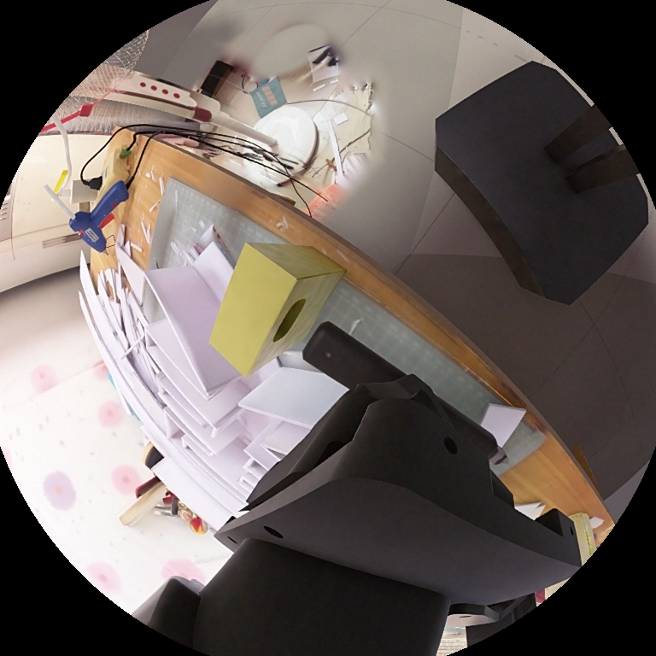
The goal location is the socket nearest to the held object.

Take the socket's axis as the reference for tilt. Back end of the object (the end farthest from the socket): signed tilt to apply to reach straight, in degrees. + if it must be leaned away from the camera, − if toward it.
-8°
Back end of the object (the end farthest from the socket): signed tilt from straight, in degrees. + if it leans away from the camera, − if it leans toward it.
8°
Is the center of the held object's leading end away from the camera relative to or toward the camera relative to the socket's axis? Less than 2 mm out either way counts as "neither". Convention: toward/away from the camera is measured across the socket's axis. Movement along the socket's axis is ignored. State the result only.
Away
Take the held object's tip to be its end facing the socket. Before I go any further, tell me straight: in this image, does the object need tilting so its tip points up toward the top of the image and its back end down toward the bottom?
Yes
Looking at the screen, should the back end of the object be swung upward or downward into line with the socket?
downward
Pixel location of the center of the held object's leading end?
[311, 337]
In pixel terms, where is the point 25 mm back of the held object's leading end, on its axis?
[351, 364]
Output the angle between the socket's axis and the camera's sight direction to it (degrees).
74
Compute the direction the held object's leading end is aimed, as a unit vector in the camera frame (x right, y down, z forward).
[-0.83, -0.56, 0.00]
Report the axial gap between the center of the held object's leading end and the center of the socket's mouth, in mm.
13.2
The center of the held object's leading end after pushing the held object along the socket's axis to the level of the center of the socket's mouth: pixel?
[291, 322]
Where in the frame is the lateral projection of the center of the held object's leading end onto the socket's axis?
[309, 336]
